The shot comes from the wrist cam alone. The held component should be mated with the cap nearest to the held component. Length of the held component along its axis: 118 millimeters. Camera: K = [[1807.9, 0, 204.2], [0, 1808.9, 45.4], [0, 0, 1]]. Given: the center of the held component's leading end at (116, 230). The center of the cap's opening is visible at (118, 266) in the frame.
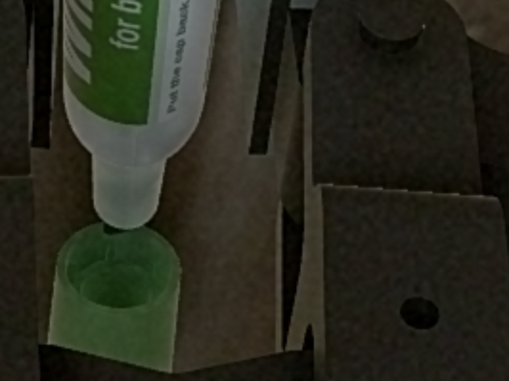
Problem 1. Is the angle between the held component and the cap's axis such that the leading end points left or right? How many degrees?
1° right
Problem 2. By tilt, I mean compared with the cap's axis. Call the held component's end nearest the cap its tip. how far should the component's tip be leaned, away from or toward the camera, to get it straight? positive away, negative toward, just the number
-12°
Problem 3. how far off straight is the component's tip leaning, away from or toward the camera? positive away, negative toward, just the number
+12°
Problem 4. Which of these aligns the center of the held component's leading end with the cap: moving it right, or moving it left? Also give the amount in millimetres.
0.8 mm right
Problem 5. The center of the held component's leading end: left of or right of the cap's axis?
left
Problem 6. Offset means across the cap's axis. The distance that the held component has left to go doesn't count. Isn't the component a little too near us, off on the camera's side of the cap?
No
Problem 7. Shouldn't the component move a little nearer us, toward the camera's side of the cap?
Yes
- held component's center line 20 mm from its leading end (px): (122, 145)
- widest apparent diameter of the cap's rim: 107 px
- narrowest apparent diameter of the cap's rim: 81 px
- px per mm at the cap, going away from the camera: 6.1
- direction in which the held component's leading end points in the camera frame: [-0.08, 0.59, 0.80]
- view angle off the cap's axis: 41°
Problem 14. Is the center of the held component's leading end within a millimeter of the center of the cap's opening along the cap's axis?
yes
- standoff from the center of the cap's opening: 0.5 mm
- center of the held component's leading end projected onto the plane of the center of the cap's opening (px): (116, 233)
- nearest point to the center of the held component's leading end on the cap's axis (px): (119, 263)
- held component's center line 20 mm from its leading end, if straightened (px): (127, 119)
